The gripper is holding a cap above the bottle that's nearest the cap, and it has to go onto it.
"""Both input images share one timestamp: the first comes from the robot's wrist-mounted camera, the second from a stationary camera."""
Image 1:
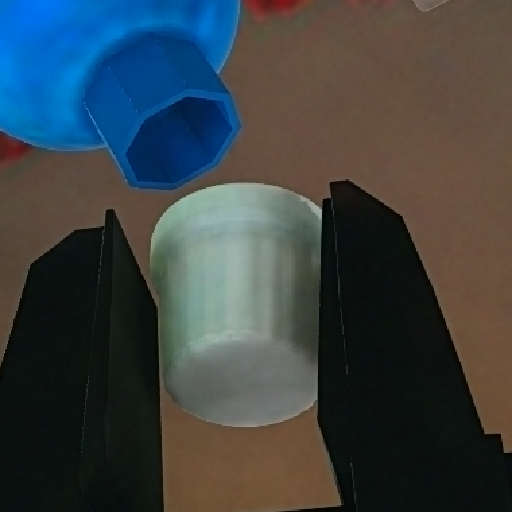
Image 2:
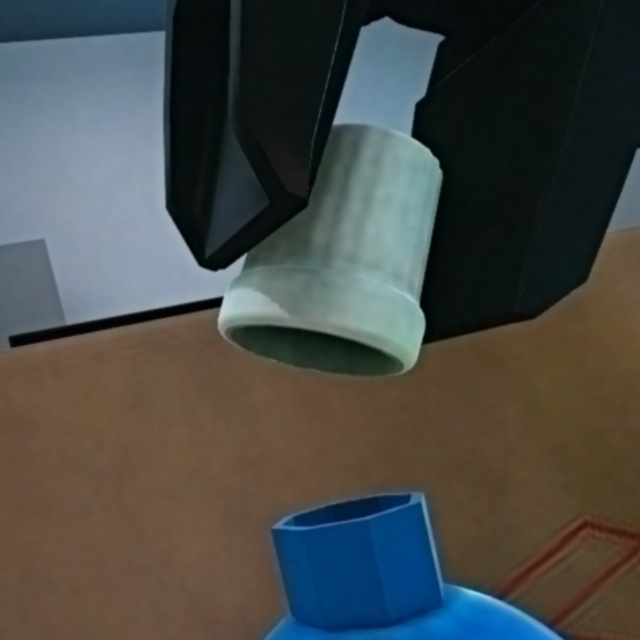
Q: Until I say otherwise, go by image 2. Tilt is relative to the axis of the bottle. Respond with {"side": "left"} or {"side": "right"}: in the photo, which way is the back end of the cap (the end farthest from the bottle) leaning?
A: {"side": "right"}
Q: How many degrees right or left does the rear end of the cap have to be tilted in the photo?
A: 27° left.
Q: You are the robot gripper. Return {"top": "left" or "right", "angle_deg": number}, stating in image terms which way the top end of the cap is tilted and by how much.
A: {"top": "right", "angle_deg": 27}
